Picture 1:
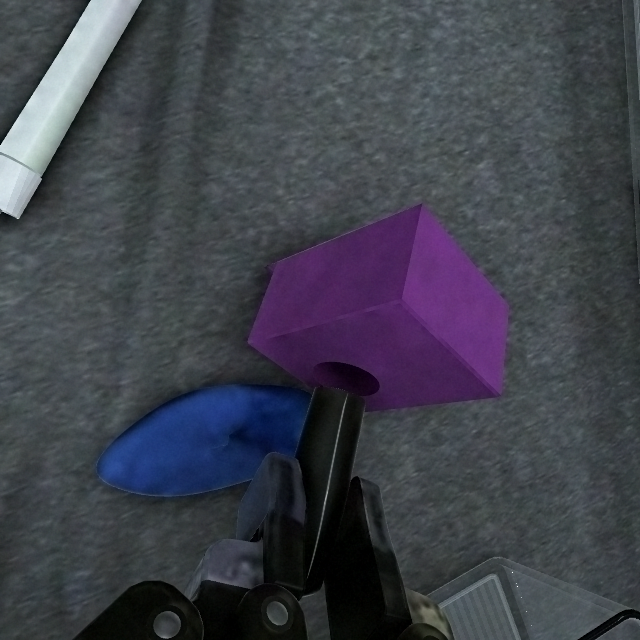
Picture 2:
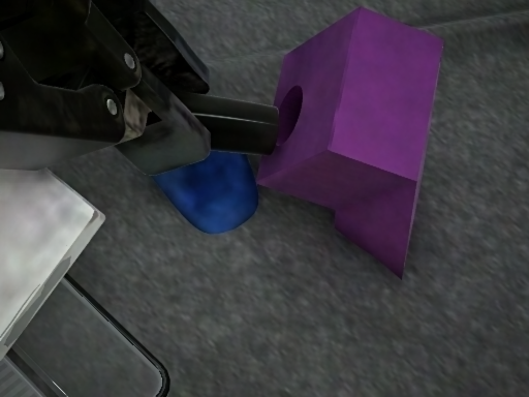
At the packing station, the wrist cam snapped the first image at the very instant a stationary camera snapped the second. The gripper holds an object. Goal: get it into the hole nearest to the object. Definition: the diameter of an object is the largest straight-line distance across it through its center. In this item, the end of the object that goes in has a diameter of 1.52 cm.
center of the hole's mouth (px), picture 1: (345, 379)
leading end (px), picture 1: (340, 394)
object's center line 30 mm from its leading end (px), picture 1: (311, 509)
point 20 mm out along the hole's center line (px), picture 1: (326, 452)
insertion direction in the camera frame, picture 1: [0.25, -0.82, 0.51]
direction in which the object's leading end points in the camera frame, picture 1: [0.25, -0.91, 0.31]
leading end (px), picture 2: (273, 131)
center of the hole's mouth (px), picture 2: (287, 115)
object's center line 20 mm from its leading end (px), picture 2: (204, 122)
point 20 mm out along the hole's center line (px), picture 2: (224, 92)
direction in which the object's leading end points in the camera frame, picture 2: [0.97, 0.12, 0.23]
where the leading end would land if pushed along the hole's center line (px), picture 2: (277, 133)
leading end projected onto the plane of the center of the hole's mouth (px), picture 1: (341, 389)
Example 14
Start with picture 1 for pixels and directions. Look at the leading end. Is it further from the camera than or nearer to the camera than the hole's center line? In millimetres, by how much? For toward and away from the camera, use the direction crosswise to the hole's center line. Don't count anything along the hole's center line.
further, 6.5 mm
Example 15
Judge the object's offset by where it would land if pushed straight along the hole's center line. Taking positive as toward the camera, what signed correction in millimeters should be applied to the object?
+6.5 mm
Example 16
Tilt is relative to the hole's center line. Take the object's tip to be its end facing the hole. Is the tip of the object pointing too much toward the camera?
Yes
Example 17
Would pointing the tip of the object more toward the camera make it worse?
Yes
